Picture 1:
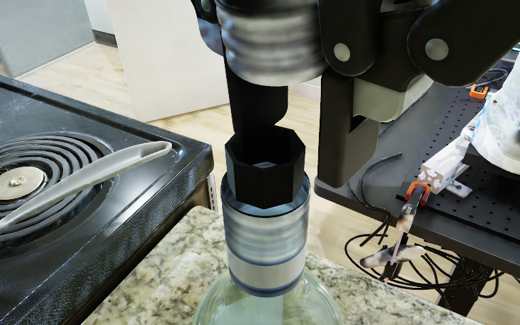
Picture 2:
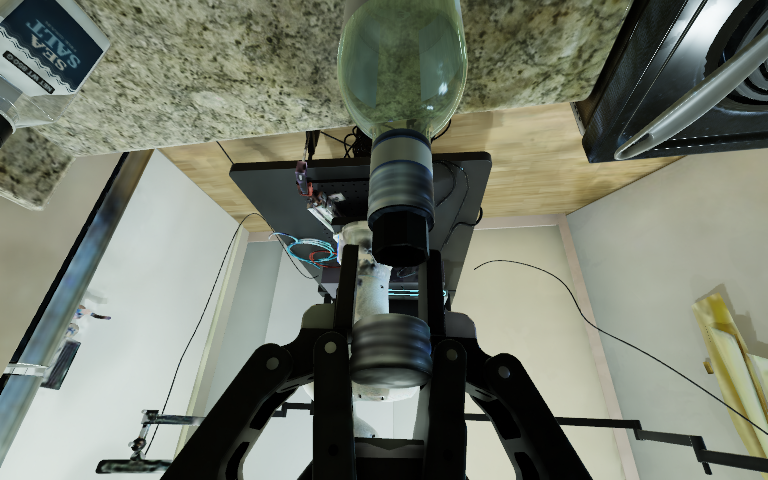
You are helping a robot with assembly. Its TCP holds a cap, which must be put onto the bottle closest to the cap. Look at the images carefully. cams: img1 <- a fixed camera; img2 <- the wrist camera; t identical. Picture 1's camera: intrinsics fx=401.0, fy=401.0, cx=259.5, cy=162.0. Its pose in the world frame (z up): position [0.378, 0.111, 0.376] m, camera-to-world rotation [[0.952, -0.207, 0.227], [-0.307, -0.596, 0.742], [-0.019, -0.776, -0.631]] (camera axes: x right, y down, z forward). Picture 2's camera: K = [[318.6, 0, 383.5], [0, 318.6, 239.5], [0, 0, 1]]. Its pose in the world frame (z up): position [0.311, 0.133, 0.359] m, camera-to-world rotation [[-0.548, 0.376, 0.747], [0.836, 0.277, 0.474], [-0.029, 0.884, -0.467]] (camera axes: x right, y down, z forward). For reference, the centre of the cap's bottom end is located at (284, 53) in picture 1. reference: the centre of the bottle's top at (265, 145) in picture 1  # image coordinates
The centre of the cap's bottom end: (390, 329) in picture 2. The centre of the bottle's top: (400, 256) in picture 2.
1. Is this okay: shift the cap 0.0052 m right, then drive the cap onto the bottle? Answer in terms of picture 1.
Not yet. That move goes the wrong way. Tilt the cap's back end 6.1° right and 7.3° away from the camera, pivoting on its leading end. Move the cap 0.0052 m left. Then push it straight on.

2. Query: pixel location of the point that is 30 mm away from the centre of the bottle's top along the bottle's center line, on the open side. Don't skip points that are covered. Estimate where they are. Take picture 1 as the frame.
(263, 50)

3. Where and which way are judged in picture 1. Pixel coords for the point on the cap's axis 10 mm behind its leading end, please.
(280, 16)

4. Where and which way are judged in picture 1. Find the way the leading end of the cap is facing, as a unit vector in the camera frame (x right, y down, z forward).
[0.13, 0.69, 0.72]

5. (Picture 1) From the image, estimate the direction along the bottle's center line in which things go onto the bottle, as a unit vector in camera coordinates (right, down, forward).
[0.02, 0.78, 0.63]

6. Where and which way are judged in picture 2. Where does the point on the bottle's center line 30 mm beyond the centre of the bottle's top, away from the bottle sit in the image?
(400, 330)

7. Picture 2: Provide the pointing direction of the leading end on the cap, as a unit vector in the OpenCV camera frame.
[0.02, -0.80, 0.61]

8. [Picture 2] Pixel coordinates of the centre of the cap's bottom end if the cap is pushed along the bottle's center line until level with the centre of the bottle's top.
(392, 260)

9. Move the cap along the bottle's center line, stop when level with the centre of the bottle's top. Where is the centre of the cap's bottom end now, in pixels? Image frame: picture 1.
(282, 143)
